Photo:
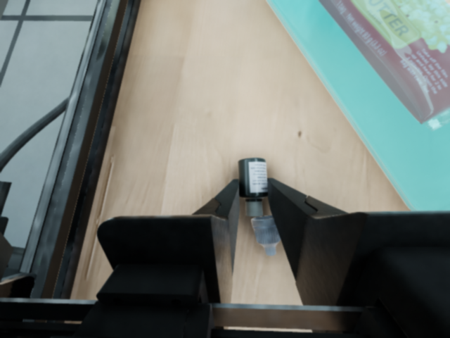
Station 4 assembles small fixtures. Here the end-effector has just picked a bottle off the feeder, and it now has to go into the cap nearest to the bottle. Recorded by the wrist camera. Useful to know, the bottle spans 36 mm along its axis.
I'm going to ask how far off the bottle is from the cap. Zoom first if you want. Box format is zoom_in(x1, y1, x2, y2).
zoom_in(200, 150, 300, 250)
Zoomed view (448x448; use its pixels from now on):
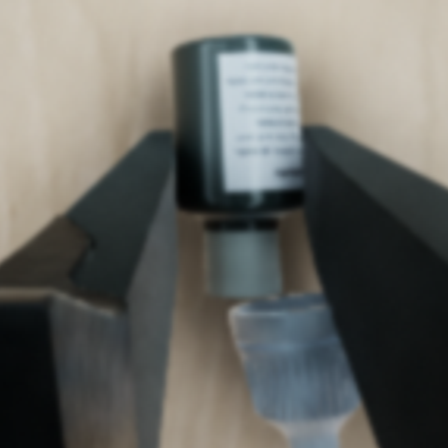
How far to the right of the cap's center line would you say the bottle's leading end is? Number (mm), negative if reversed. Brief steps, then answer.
Leading end at (243, 291), cap at (288, 303)
Gap along the axis ≈ 2.1 mm
Pushed straight in, it lands at (246, 307)
Its miss has a component of 42.6 px to the left
Scale that way ≈ 7.11 px/mm
Offset = 42.6 / 7.11 = 6.0 mm
So: -6.0
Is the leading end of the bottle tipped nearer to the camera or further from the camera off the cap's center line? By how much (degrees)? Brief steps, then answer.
If it were straight, the bottle would be seen about 83° from end-on
It's seen about 81° from end-on
Its tail end leans 83 - 81 = 2° nearer to the camera, so its leading end points further from the camera
So: 2° further
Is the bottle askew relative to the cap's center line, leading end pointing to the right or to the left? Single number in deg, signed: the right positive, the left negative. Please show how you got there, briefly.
Leading end at (243, 291)
30 mm back along its center line: (232, 85)
If it were straight, that would be at (209, 88)
The difference has a component of 23.8 px to the right
At about 6.68 px/mm, that's 23.8 / 6.68 = 3.6 mm
Its tail end leans asin(3.6 / 30) = 7° that way, so its leading end points to the left
So: -7
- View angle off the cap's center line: 82°
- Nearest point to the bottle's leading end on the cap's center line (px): (286, 287)
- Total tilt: 7°
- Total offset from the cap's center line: 6.2 mm
